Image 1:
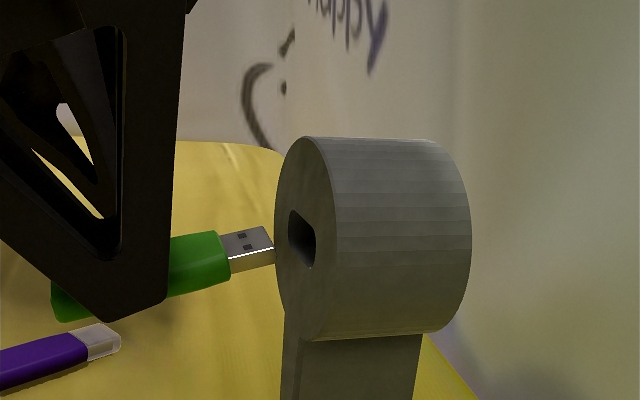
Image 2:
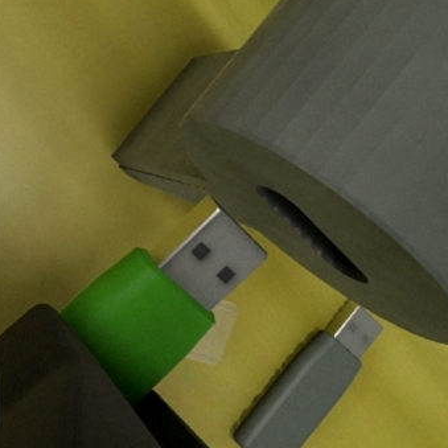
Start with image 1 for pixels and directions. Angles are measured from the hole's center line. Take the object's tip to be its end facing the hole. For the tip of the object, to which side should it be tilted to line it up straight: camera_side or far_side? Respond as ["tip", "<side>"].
["tip", "far_side"]

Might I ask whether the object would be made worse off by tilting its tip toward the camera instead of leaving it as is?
Yes

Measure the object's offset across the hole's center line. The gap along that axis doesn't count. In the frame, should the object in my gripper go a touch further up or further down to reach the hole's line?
up

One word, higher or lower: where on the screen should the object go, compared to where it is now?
higher

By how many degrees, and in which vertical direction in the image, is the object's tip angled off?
12.0° up

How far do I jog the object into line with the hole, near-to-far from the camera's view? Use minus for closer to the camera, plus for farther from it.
-8.3 mm

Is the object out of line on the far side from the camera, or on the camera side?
On the far side from the camera, 8.3 mm.
